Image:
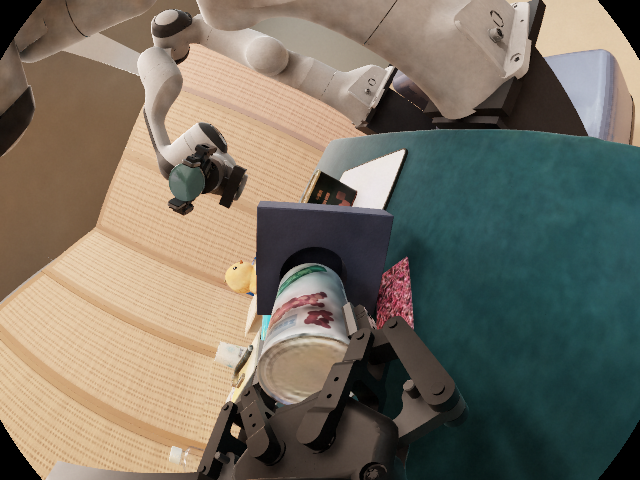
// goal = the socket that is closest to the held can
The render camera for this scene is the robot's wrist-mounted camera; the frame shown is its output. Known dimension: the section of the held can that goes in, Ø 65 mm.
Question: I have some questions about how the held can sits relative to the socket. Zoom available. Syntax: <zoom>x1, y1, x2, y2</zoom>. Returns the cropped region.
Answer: <zoom>210, 200, 450, 440</zoom>
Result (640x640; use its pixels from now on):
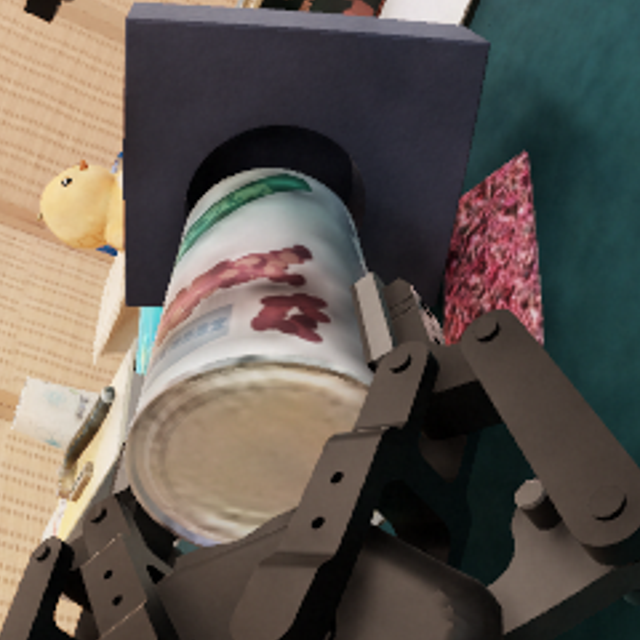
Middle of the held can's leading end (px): (270, 250)
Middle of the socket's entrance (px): (276, 210)
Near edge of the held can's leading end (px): (252, 169)
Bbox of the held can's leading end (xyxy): [183, 168, 357, 323]
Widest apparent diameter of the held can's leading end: 174 px
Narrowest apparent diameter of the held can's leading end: 155 px
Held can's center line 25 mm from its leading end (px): (270, 283)
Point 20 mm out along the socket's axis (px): (283, 237)
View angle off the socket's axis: 29°
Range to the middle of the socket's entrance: 25.7 cm
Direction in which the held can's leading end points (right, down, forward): [-0.03, -0.25, 0.97]
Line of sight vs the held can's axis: 26°
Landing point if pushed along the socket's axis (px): (266, 233)

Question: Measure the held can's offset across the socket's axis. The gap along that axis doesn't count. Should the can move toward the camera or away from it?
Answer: toward

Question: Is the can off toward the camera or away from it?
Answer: away

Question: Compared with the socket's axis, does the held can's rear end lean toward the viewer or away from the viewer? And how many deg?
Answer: 6° toward

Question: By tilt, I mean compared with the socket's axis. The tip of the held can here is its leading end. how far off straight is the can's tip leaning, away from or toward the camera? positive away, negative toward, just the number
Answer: +6°

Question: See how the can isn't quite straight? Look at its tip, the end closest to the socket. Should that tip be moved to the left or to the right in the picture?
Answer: Left
